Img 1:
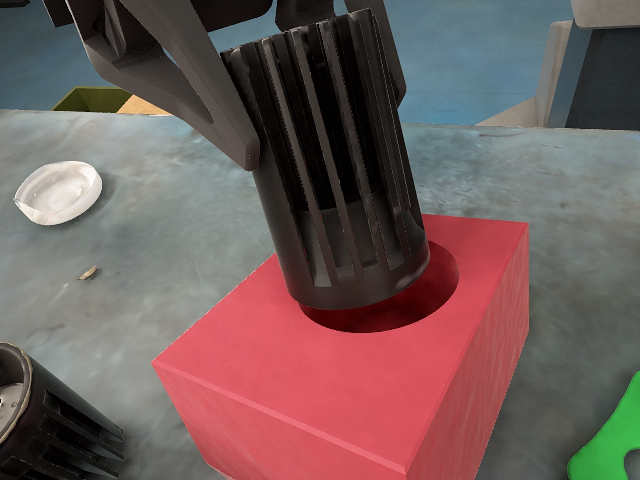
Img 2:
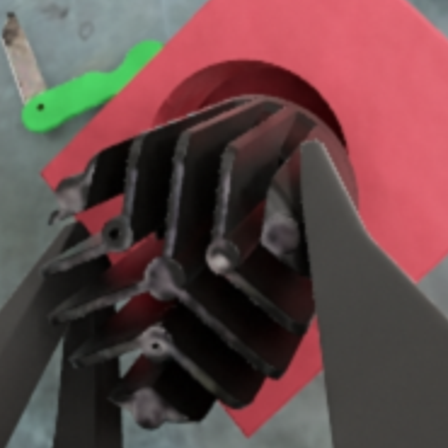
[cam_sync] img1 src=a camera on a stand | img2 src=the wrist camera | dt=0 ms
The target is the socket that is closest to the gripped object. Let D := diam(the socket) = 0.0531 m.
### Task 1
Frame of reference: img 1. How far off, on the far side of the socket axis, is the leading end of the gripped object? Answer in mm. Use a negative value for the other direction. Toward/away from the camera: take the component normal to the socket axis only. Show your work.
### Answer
Img 1: leading end at x=356, y=265, socket at x=375, y=277
Img 2: leading end at x=257, y=195, socket at x=242, y=164
Let g be the gap along the axis, d the offset away from img 1's camera, and s the offset to the right in img 1
s ≈ -5.3 mm
In img 1 it looks 5.0 mm out along the axis: 0.82 g + 0.57 d + 0.01 s = 5.0
In img 2 it looks 8.1 mm across the axis (down is positive): 0.88 d - 0.47 s = 8.1
Solving: g = 1.7 mm, d = 6.4 mm
Answer: 6.4
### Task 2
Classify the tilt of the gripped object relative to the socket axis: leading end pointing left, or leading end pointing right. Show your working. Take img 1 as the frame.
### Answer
Leading end at x=356, y=265
50 mm back along its center line: x=318, y=121
If it were straight, that would be at x=324, y=122
The difference has a component of 6.0 px left
At about 3.47 px/mm, that's 6.0 / 3.47 = 1.7 mm
Its tail end leans asin(1.7 / 50) = 2° that way, so its leading end points right
Answer: Right
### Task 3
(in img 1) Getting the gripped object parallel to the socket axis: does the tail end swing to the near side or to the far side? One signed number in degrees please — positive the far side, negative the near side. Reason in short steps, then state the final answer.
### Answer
If it were straight, the gripped object would be seen about 57° from end-on
It's seen about 60° from end-on
Its tail end leans 60 - 57 = 3° to the far side, so its leading end points to the near side
Answer: -3
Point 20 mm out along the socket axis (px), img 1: x=364, y=224
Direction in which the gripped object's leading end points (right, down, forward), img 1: [0.26, 0.87, 0.43]
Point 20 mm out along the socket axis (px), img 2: x=222, y=170
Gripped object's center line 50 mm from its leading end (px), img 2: x=206, y=241
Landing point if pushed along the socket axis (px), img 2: x=258, y=194
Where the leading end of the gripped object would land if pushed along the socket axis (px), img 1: x=357, y=269
